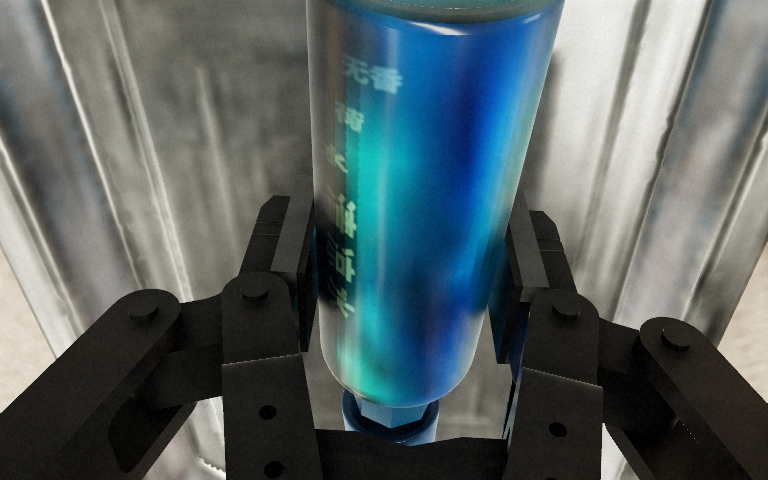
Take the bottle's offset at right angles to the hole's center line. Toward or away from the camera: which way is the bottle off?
Toward the camera

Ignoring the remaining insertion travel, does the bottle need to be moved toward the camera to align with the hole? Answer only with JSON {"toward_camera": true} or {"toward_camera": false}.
{"toward_camera": false}

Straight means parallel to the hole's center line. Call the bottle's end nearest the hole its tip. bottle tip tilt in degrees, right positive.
-3

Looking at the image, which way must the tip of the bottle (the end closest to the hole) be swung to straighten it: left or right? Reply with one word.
right

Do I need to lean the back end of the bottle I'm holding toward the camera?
No.

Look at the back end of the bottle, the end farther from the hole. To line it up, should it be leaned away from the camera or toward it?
Away

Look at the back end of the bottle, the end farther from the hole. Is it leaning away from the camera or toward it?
Toward it
